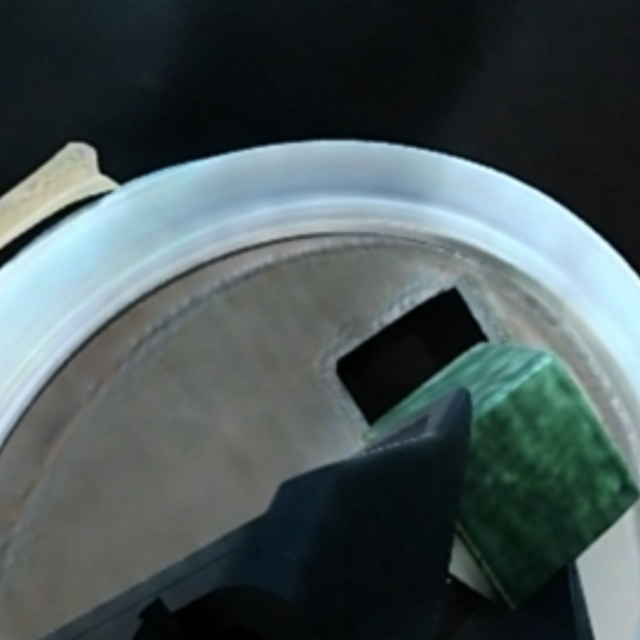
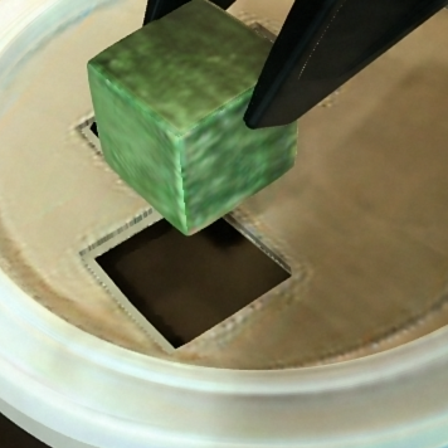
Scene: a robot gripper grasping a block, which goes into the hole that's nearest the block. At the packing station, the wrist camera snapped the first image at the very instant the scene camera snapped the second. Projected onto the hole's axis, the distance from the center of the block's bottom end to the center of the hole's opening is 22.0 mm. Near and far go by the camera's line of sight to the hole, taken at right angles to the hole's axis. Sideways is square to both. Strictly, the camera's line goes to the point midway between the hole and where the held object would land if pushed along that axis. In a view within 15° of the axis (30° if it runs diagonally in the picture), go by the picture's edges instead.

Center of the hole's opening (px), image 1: (444, 389)
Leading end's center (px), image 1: (462, 452)
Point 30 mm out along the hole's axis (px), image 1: (509, 408)
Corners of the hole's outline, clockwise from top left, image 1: (329, 364), (464, 269), (549, 412), (423, 514)
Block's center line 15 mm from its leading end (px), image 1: (496, 465)
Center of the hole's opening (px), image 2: (182, 263)
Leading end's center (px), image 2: (197, 165)
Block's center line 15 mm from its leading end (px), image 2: (193, 114)
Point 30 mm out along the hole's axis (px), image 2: (170, 171)
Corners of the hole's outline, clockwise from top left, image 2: (75, 255), (193, 181), (297, 272), (170, 357)
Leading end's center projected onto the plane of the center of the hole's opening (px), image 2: (204, 232)
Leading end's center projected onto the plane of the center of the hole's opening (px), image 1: (418, 433)
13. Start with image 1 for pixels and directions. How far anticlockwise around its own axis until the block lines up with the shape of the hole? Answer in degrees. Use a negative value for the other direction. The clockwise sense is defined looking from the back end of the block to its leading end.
-1
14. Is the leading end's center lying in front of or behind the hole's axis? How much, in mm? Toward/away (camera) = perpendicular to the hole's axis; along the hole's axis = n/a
2.2 mm in front
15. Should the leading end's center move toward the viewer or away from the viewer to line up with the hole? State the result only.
Away
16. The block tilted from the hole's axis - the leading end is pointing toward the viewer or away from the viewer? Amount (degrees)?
1° away
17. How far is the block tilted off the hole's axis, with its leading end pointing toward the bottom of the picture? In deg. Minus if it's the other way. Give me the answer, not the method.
1
